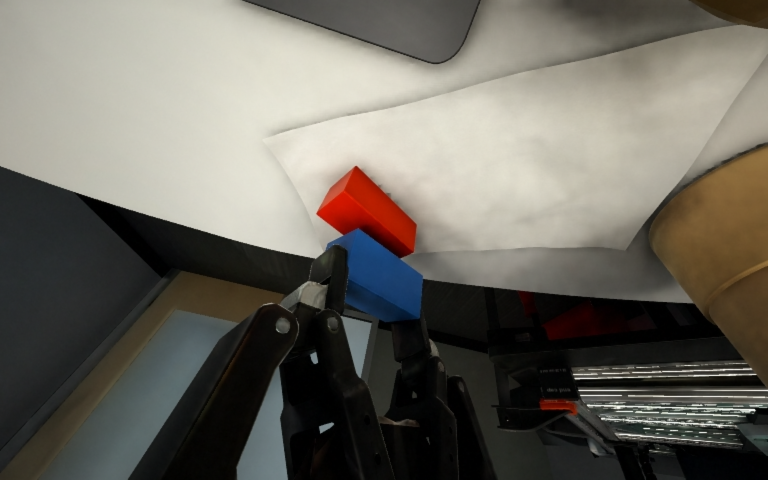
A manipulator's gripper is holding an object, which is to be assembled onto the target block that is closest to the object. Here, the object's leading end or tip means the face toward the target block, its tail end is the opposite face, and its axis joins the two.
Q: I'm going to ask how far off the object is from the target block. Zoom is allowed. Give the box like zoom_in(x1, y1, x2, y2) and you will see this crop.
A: zoom_in(300, 140, 480, 320)
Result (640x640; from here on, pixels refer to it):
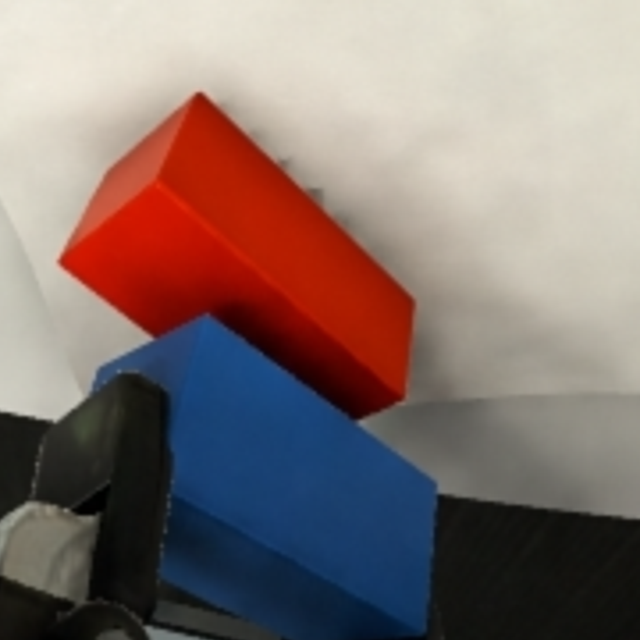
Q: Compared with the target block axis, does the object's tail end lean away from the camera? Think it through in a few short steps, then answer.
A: If it were straight, the object would be seen about 53° from end-on
It's seen about 61° from end-on
Its tail end leans 61 - 53 = 8° away from the camera, so its leading end points toward the camera
Answer: Yes
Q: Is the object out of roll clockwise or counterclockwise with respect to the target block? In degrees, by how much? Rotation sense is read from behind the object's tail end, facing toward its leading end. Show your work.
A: Across its leading end, its midline runs from [148, 339] to [380, 495]
Matched to the target block, that would run from [145, 341] to [383, 494]
So it's rolled about 2° clockwise
Answer: Clockwise, 2 degrees
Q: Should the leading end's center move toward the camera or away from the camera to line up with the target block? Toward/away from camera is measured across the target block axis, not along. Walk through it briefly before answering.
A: Leading end at [276, 425], target block at [236, 336]
Gap along the axis ≈ 8.1 mm
Pushed straight on, it lands at [284, 391]
Its miss has a component of 41.1 px away from the camera
Scale that way ≈ 3.67 px/mm
Offset = 41.1 / 3.67 = 11.2 mm
Answer: Toward
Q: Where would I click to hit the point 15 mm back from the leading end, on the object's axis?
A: [260, 503]
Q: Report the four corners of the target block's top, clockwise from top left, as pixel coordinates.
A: [51, 264], [156, 179], [409, 402], [296, 451]
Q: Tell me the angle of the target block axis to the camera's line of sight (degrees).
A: 48 degrees
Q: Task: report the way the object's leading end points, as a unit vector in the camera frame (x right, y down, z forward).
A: [0.16, -0.81, 0.57]
